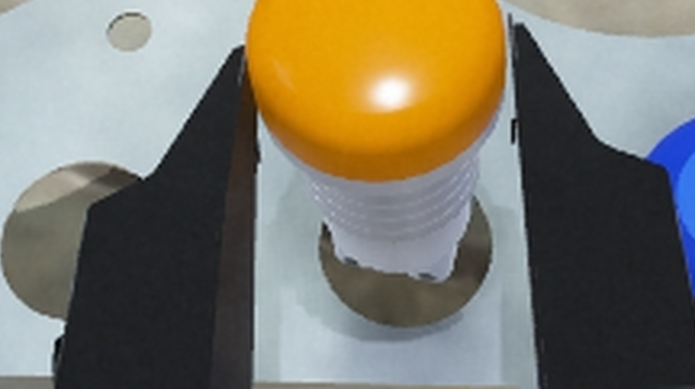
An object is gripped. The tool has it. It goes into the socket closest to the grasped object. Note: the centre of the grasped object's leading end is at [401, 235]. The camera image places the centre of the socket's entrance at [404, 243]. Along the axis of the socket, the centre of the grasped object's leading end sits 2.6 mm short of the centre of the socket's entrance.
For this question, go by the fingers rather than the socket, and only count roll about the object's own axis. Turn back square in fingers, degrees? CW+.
-15°
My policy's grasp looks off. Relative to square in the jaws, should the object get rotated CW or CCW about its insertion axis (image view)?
CCW
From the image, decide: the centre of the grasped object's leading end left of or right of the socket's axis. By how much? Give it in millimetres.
left, 0.3 mm
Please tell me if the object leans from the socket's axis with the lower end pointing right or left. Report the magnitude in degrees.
0°
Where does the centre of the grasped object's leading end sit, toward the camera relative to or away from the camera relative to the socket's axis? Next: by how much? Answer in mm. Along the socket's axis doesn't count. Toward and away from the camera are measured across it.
toward, 0.2 mm
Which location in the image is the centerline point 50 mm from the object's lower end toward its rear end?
[371, 18]
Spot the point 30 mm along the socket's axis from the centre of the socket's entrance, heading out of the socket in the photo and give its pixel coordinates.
[390, 122]
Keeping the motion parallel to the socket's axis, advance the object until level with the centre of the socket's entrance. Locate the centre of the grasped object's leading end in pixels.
[402, 244]
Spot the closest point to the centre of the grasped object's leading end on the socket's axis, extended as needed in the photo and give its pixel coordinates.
[403, 233]
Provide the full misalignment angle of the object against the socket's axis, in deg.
1°
